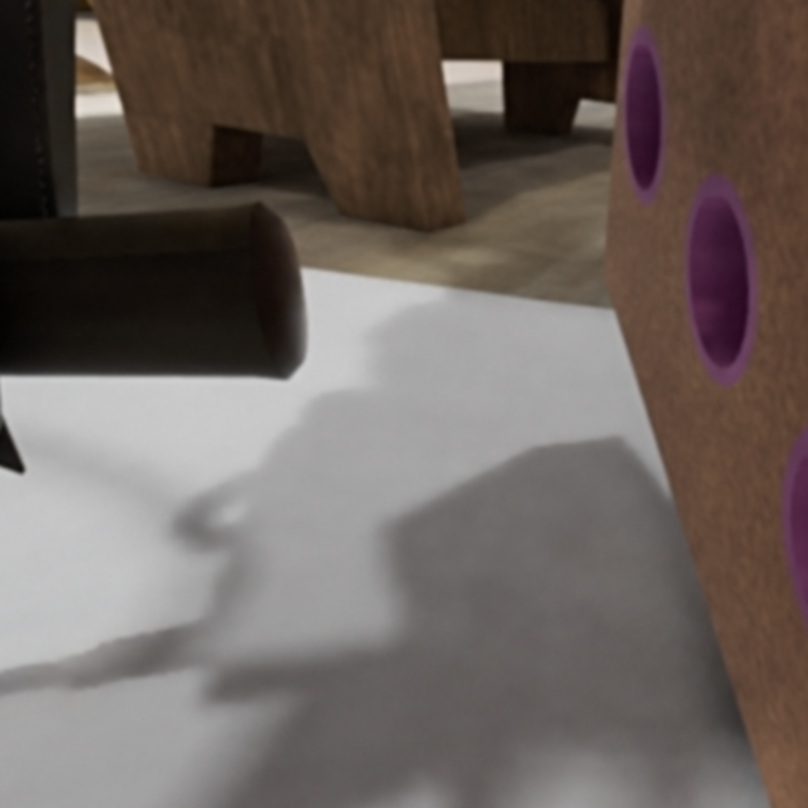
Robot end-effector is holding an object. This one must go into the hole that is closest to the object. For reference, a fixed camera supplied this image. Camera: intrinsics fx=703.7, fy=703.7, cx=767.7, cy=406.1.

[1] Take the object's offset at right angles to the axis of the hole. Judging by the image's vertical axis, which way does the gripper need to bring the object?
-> Down
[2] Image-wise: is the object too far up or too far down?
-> Too far up
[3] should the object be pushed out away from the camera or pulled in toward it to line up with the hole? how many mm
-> pushed out away from the camera, 4.3 mm
